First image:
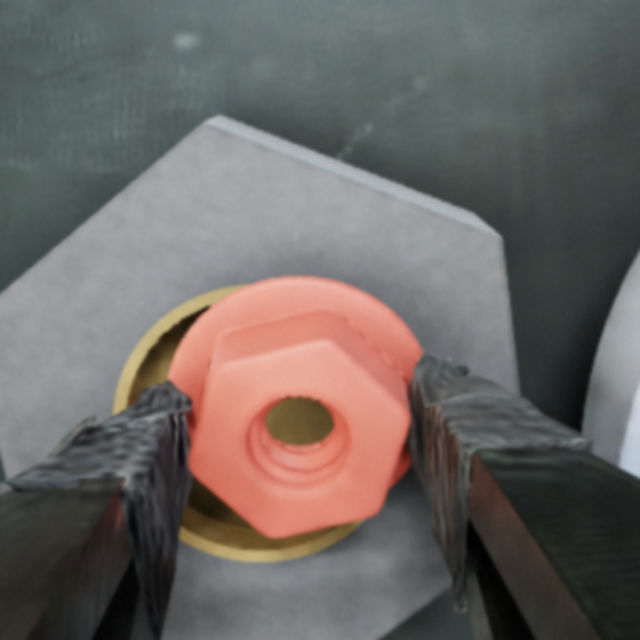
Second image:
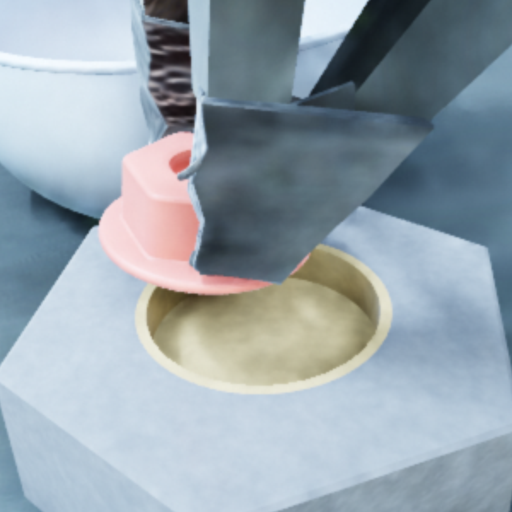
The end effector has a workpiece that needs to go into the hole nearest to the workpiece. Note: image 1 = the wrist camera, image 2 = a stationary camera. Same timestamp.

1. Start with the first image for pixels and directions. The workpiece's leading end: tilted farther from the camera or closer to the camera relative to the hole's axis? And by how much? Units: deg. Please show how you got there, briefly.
If it were straight, the workpiece would be seen about 18° from end-on
It's seen about 25° from end-on
Its back end leans 25 - 18 = 7° farther from the camera, so its leading end points closer to the camera
=> Closer, 7°
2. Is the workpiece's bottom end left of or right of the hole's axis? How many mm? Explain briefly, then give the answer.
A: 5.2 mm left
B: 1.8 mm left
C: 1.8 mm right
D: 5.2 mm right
Leading end at (299, 399), hole at (259, 428)
Gap along the axis ≈ 10.9 mm
Pushed straight in, it lands at (300, 376)
Its miss has a component of 36.6 px right
Scale that way ≈ 7.06 px/mm
Offset = 36.6 / 7.06 = 5.2 mm
=> D
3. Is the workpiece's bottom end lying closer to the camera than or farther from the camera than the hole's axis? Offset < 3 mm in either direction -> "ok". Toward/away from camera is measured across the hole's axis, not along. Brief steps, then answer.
The first image: leading end at (299, 399), hole at (259, 428)
The second image: leading end at (205, 235), hole at (261, 303)
Let g be the gap along the axis, d the offset away from the first image's camera, and s the offset to the right in the first image
s ≈ 5.2 mm
In the first image it looks -4.3 mm out along the axis: 0.33 g + 0.94 d - 0.05 s = -4.3
In the second image it looks 11.4 mm out along the axis: 0.8 g + 0.06 d + 0.6 s = 11.4
Solving: g = 11.0 mm, d = -8.1 mm
=> Closer
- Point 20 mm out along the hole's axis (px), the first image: (252, 480)
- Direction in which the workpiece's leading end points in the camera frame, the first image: [-0.01, -0.36, 0.93]
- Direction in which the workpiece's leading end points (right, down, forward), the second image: [-0.06, 0.89, 0.45]
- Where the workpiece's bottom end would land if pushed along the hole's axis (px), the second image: (210, 290)
